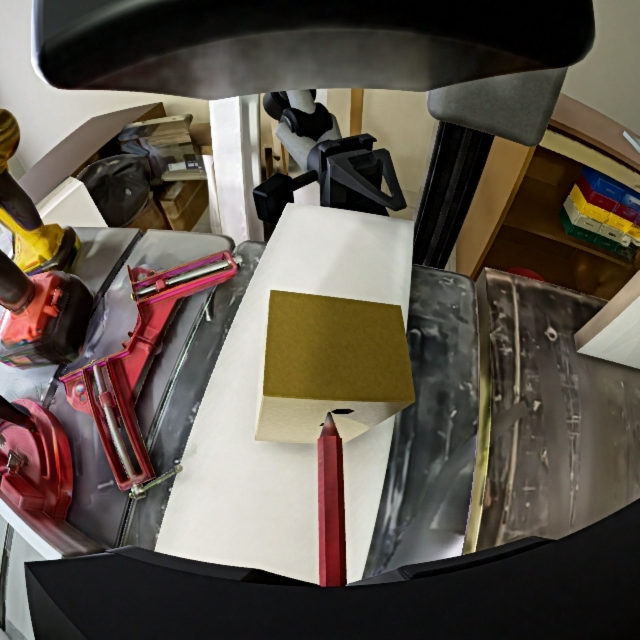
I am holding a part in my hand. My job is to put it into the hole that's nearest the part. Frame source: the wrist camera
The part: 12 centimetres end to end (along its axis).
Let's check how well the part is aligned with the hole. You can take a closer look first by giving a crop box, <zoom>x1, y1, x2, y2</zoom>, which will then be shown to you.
<zoom>280, 380, 400, 500</zoom>
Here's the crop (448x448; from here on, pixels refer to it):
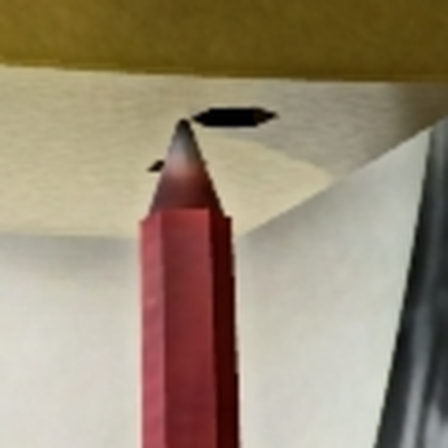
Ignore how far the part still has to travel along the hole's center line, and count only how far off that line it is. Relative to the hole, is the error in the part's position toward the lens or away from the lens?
Toward the lens
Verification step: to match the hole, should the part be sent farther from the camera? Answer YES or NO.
YES
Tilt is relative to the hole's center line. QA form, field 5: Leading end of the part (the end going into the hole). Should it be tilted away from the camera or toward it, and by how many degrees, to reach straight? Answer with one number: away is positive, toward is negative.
-5°
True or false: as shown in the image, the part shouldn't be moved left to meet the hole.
True
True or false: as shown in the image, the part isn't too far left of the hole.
False
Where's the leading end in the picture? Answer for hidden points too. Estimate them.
x=183, y=117
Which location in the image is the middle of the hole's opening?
x=233, y=117
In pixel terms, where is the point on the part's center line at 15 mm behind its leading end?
x=187, y=272
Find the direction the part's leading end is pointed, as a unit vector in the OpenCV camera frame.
[-0.01, -0.81, 0.59]
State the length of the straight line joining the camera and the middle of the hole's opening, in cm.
11.9 cm
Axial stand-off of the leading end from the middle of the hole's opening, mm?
1.5 mm
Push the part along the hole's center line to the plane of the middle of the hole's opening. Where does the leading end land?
x=182, y=102
